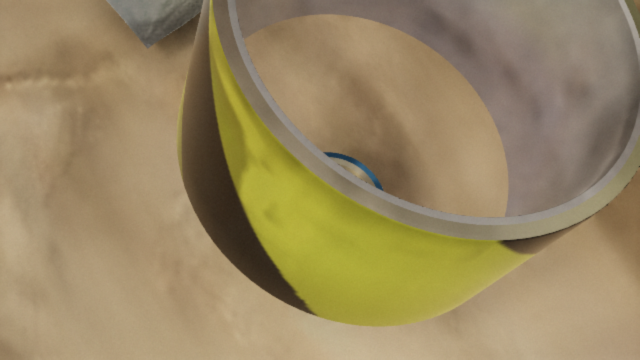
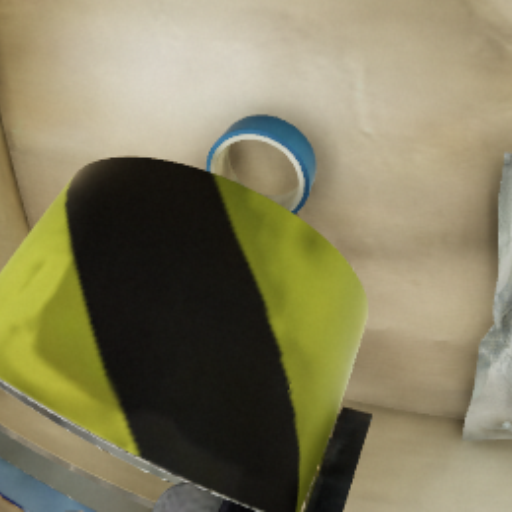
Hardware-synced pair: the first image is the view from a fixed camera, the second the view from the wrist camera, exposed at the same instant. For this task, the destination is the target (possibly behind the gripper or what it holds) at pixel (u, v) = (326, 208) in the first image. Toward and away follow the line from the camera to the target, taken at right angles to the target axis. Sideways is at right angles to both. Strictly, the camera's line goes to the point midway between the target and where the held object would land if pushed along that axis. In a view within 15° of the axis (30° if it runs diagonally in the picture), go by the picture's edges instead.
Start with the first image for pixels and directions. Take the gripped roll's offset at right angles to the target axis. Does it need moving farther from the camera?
No.

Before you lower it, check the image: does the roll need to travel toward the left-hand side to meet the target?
Yes

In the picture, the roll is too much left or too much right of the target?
Too much right

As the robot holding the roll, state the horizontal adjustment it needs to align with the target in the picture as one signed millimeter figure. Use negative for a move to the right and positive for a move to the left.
+7.4 mm

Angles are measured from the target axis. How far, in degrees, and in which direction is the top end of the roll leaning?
14.9° to the right

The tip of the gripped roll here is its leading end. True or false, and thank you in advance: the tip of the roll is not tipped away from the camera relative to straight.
True

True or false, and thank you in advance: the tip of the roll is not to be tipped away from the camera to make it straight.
False
